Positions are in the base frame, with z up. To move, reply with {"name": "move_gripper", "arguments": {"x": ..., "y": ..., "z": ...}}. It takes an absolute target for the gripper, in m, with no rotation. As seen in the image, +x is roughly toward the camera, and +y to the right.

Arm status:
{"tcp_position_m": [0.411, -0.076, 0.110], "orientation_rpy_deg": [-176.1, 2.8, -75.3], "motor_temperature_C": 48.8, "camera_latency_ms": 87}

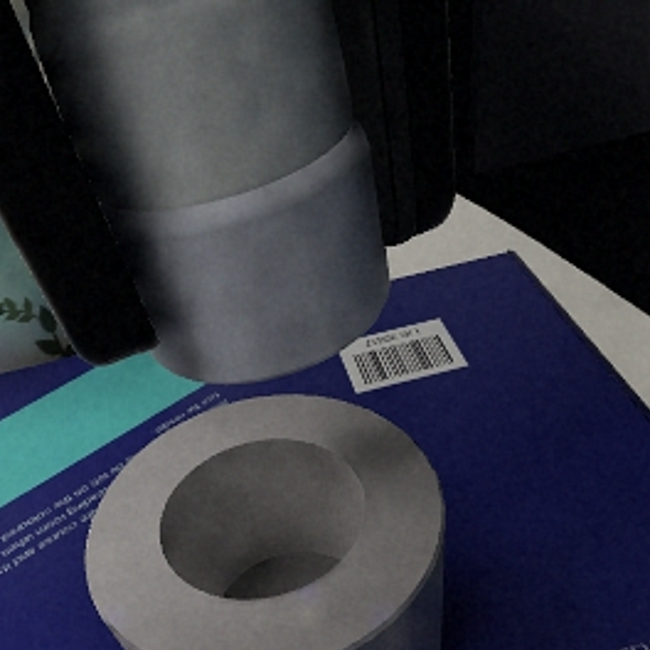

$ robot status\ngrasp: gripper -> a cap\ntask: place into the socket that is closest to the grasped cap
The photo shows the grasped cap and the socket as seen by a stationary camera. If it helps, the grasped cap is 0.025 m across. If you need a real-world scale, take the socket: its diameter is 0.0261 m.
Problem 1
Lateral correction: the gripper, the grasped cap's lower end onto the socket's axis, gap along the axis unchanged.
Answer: {"name": "move_gripper", "arguments": {"x": 0.416, "y": -0.082, "z": 0.110}}
